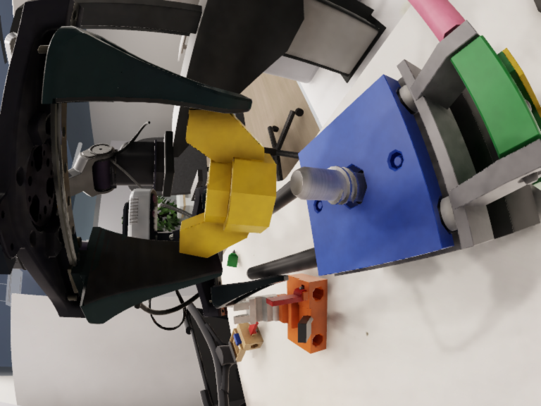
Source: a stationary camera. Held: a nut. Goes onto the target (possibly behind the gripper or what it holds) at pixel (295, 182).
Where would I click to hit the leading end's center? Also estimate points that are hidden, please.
[266, 193]
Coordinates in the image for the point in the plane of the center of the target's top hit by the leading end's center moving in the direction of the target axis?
[293, 194]
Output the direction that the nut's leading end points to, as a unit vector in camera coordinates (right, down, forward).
[0.96, 0.09, 0.25]
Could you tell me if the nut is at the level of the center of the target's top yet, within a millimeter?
No
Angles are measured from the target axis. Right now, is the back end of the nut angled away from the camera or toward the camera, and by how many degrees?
Away from the camera, 11 degrees
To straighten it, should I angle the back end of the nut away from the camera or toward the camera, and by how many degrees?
Toward the camera, 11 degrees
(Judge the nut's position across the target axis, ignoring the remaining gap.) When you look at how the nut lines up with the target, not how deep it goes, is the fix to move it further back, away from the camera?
No
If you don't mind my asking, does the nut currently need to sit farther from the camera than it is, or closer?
closer
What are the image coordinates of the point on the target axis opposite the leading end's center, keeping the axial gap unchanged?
[269, 180]
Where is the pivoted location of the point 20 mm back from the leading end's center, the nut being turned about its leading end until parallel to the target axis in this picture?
[224, 192]
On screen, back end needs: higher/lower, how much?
Lower, 3°
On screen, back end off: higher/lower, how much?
Higher, 3°
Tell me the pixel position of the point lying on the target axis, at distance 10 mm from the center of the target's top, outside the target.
[277, 181]
